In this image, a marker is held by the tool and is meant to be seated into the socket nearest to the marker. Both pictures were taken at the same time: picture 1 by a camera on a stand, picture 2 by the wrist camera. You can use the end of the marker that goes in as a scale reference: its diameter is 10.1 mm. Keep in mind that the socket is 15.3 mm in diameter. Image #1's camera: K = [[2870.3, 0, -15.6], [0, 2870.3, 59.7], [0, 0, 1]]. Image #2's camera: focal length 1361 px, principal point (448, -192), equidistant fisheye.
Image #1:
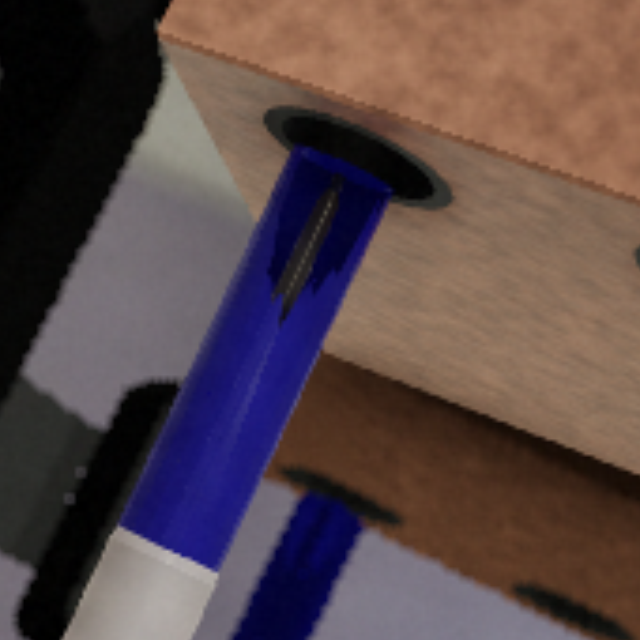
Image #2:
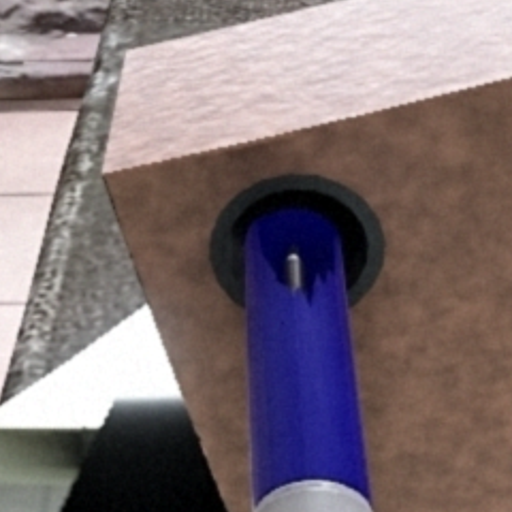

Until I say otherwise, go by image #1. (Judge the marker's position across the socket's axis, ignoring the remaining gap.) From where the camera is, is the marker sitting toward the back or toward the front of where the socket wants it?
front
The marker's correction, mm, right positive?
0.8 mm
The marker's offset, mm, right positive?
-0.8 mm
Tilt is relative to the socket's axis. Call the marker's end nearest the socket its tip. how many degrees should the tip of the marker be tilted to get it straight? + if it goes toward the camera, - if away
-8°
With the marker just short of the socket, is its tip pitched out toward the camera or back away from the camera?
Out toward the camera
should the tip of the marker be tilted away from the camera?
yes
